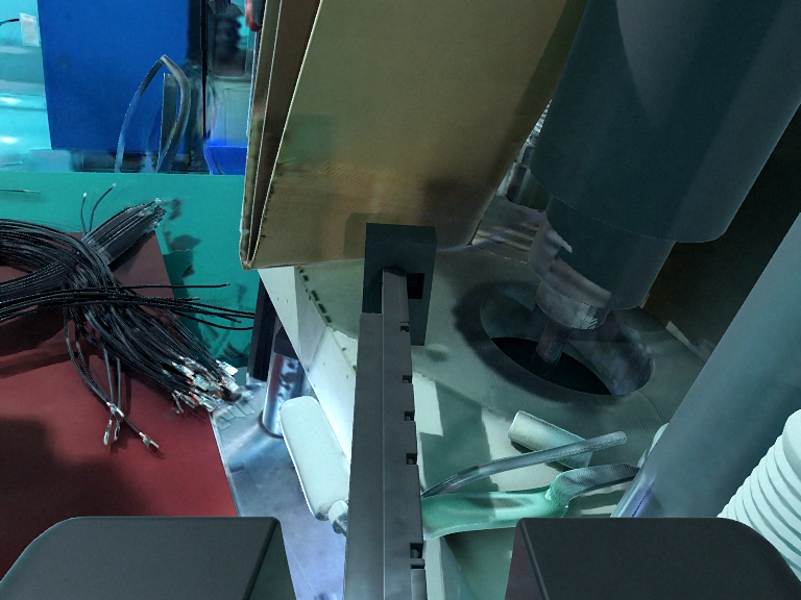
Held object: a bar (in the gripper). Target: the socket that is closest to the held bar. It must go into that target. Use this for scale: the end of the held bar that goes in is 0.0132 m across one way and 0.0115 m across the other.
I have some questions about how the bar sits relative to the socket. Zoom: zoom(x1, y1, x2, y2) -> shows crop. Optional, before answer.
zoom(320, 220, 440, 340)
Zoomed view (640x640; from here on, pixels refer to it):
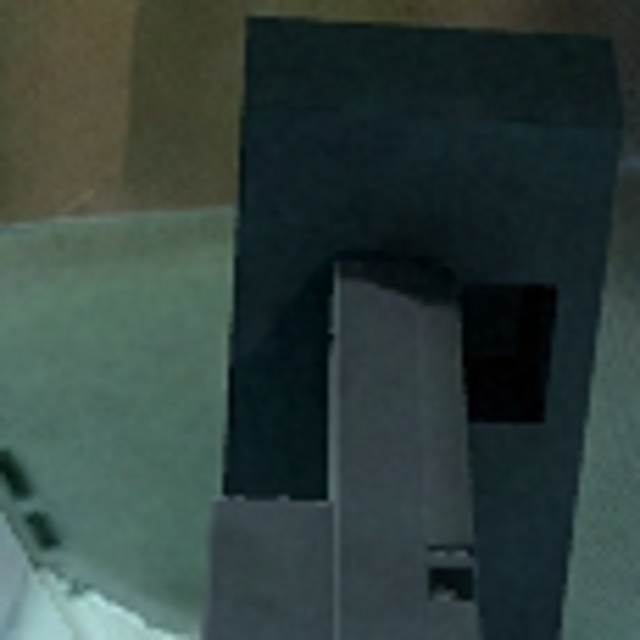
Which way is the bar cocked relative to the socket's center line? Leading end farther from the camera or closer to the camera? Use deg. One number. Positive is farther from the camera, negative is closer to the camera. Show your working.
Leading end at (392,322)
30 mm back along its center line: (397,489)
If it were straight, that would be at (396,505)
The difference has a component of 15.4 px closer to the camera
At about 9.27 px/mm, that's 15.4 / 9.27 = 1.7 mm
Its rear end leans asin(1.7 / 30) = 3° that way, so its leading end points farther from the camera
Answer: +3
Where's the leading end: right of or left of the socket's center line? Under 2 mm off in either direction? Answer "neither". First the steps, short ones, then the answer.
Leading end at (392,322), socket at (477,353)
Gap along the axis ≈ 4.7 mm
Pushed straight in, it lands at (391,296)
Its miss has a component of 83.2 px left
Scale that way ≈ 10.28 px/mm
Offset = 83.2 / 10.28 = 8.1 mm
Answer: left
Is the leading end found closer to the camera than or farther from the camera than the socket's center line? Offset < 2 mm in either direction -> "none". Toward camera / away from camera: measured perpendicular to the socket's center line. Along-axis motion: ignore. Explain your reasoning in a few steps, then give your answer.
Leading end at (392,322), socket at (477,353)
Gap along the axis ≈ 4.7 mm
Pushed straight in, it lands at (391,296)
Its miss has a component of 60.5 px closer to the camera
Scale that way ≈ 8.68 px/mm
Offset = 60.5 / 8.68 = 7.0 mm
Answer: closer
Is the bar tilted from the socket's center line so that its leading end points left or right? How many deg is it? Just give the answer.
0°
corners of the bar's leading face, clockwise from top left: (334,259), (456,264), (448,384), (329,380)
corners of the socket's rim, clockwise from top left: (409,278), (559,286), (543,425), (397,417)
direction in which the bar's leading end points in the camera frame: [-0.02, -0.52, 0.86]
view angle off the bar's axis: 29°
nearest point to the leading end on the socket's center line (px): (479,379)
